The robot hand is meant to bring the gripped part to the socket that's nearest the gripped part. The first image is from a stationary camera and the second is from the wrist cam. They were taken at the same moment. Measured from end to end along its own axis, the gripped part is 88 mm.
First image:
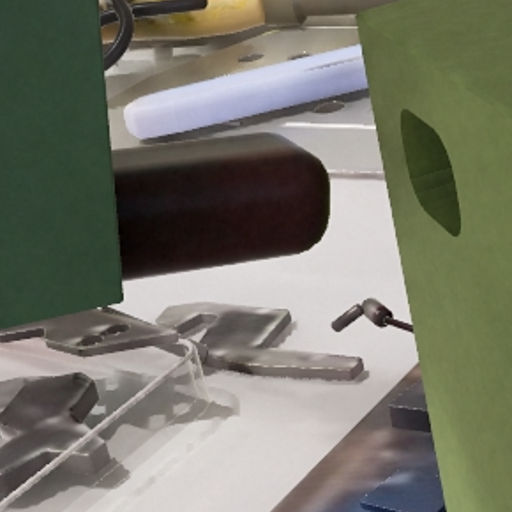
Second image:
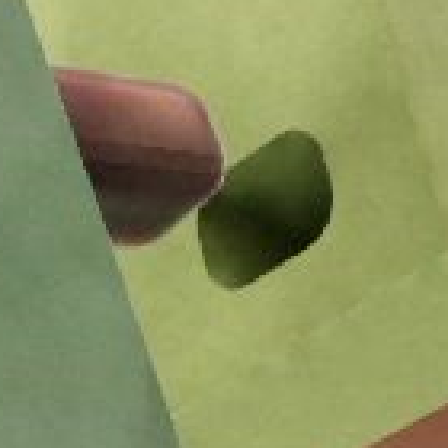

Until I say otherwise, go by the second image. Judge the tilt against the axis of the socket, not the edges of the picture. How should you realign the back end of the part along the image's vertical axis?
Tilt it up
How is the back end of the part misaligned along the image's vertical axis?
Tilted down
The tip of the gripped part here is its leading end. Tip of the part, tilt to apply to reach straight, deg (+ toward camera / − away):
4.7°
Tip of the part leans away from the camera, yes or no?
Yes
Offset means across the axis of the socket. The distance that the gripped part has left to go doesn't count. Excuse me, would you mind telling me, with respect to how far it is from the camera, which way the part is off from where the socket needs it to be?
Too near the camera
